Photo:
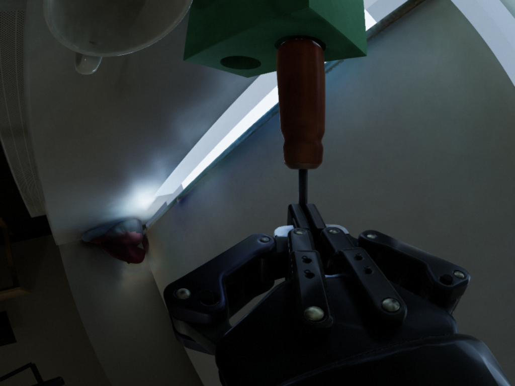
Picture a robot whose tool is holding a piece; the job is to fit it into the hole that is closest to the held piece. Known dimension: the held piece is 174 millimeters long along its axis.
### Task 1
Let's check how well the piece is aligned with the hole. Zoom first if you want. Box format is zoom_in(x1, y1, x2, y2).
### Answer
zoom_in(150, 0, 370, 220)
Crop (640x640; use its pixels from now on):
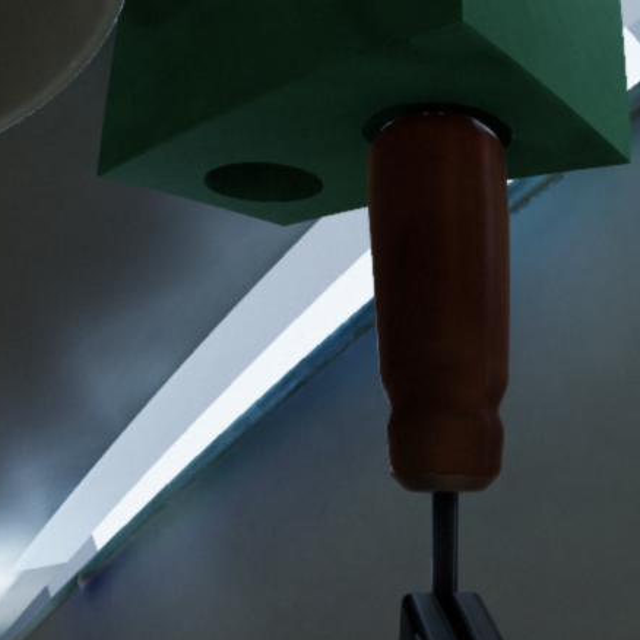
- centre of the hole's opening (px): [437, 134]
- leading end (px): [435, 140]
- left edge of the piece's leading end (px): [371, 141]
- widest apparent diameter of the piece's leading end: 126 px
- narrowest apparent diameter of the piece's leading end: 57 px
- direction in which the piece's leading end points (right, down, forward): [0.00, -1.00, -0.04]
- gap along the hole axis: 4.0 mm
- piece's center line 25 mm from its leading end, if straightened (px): [432, 234]
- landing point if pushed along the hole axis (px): [435, 125]
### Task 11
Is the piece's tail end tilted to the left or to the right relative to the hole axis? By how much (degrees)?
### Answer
right, 4°
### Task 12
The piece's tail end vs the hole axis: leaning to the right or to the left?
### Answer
right
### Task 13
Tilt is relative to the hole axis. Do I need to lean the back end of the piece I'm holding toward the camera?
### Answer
No.
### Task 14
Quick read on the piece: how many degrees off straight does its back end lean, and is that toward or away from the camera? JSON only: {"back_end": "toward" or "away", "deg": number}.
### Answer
{"back_end": "toward", "deg": 5}
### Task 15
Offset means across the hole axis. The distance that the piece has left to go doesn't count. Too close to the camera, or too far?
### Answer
Too close.
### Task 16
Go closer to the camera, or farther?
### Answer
Farther.
